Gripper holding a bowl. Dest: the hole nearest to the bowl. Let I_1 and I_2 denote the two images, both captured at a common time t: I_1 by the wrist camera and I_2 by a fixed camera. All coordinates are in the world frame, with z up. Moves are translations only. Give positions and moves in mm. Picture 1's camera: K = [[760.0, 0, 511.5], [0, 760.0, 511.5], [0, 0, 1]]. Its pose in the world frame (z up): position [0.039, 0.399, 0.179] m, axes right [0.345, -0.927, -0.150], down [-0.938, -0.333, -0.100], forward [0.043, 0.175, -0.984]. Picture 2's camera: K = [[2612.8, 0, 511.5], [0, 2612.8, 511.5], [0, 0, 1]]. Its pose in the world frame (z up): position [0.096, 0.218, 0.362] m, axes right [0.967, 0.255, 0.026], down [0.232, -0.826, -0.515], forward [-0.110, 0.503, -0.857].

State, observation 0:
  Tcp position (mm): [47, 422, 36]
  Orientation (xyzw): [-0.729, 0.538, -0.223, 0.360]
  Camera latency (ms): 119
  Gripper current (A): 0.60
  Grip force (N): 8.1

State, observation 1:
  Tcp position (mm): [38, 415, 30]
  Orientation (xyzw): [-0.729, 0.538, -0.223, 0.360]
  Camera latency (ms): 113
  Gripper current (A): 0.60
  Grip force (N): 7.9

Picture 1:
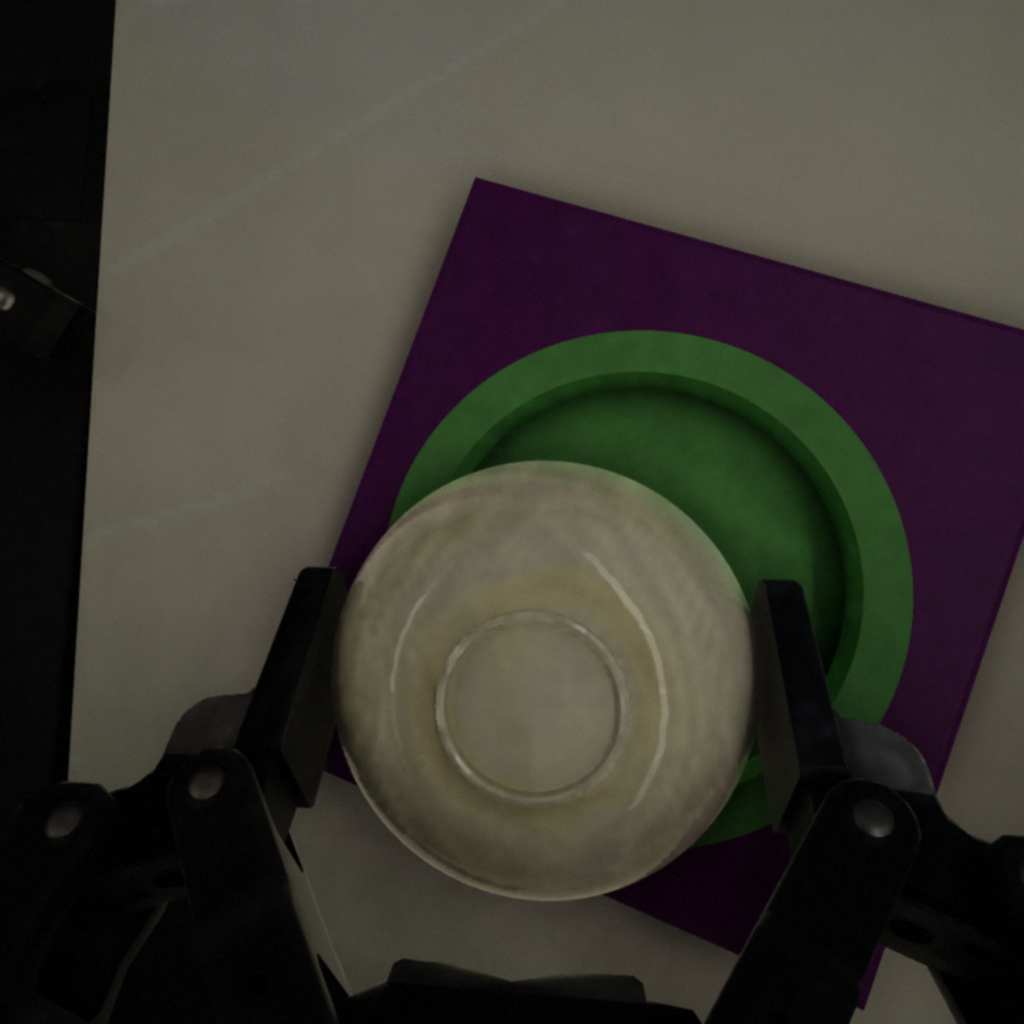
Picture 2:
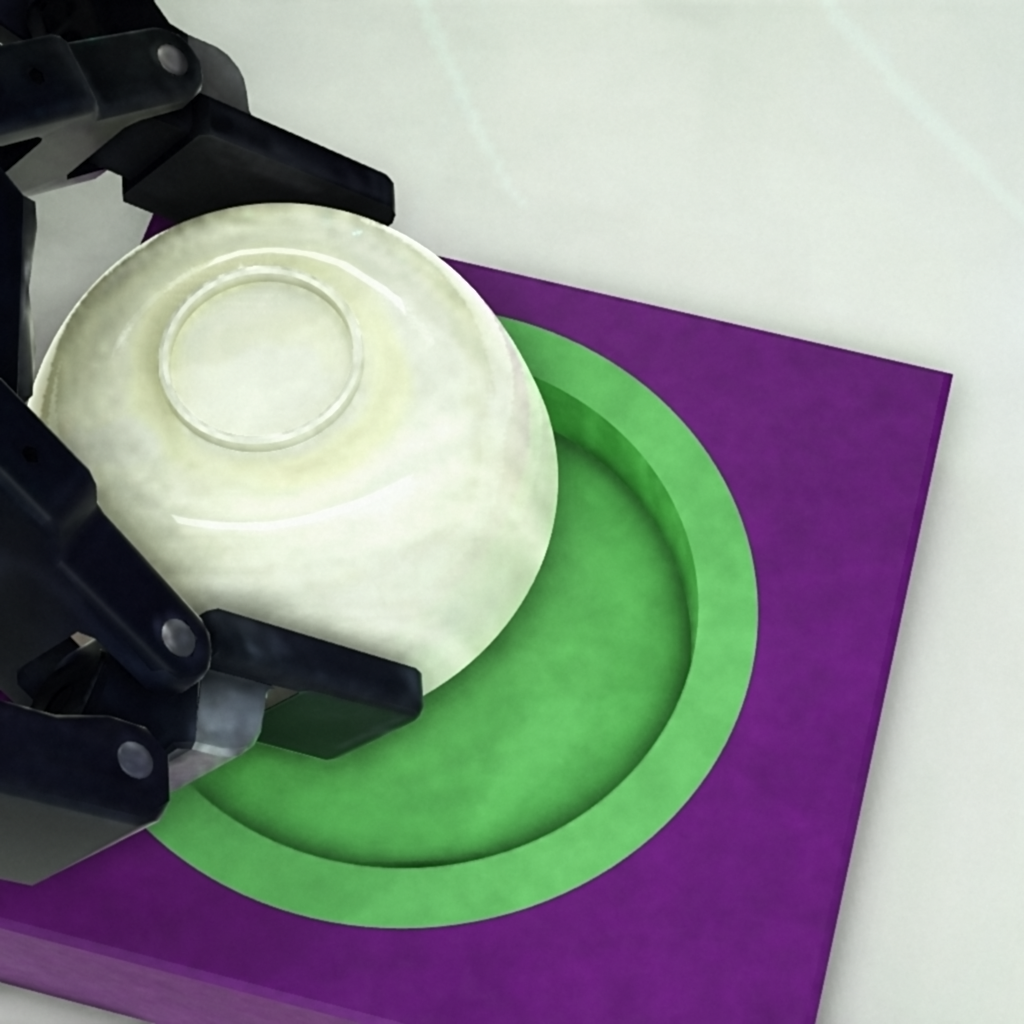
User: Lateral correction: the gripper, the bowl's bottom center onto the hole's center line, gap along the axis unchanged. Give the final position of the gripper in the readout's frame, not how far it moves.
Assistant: [60, 404, 30]

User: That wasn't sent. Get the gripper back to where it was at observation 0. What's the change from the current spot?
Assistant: [9, 7, 6]
